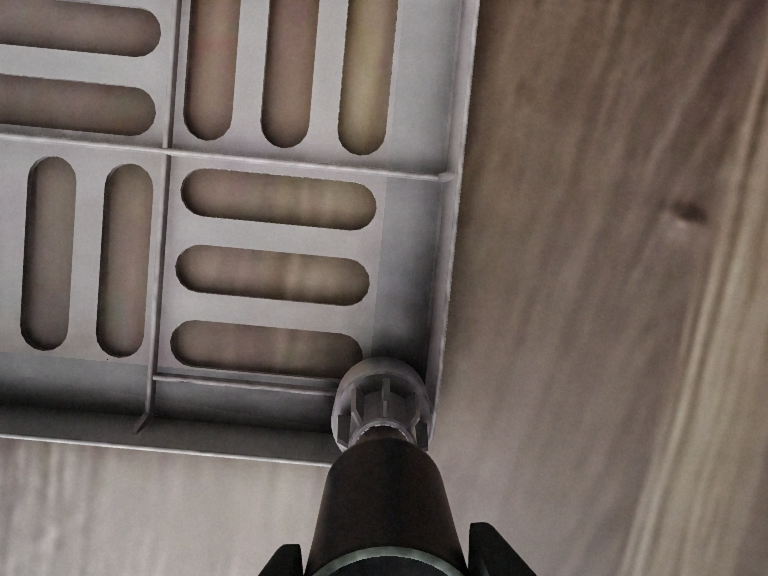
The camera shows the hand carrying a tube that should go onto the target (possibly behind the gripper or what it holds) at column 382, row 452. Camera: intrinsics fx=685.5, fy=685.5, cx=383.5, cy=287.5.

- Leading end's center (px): (384, 488)
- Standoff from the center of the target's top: 8.2 mm
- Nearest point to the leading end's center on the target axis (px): (382, 466)
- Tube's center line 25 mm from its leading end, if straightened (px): (385, 548)
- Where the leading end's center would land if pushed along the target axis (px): (383, 473)

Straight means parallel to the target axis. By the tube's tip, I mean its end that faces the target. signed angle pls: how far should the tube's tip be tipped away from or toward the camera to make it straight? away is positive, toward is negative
+8°

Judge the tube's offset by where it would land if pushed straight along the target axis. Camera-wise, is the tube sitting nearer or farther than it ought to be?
farther

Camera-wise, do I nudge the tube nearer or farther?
nearer
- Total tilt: 8°
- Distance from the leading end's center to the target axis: 4.4 mm
